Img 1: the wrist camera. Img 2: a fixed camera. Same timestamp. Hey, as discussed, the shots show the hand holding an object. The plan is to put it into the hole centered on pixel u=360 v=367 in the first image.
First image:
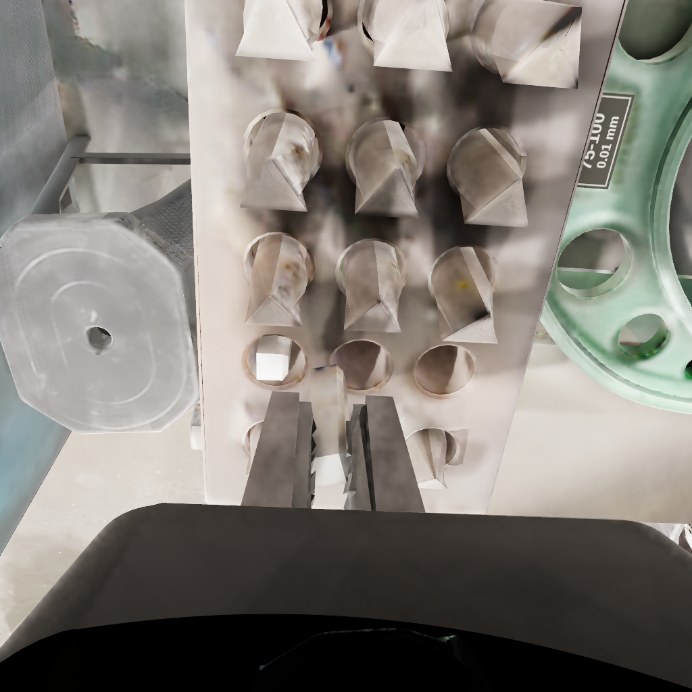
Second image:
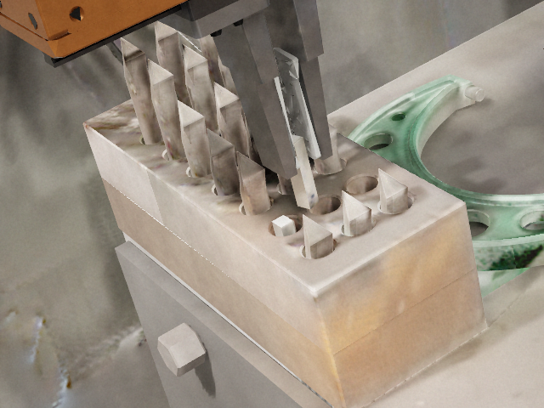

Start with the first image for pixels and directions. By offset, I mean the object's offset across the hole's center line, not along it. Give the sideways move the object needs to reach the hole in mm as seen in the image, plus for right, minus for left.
+6.1 mm
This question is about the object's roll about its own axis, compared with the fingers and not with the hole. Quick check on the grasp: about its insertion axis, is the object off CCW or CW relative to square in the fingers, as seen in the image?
CCW
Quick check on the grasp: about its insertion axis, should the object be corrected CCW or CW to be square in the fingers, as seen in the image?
CW
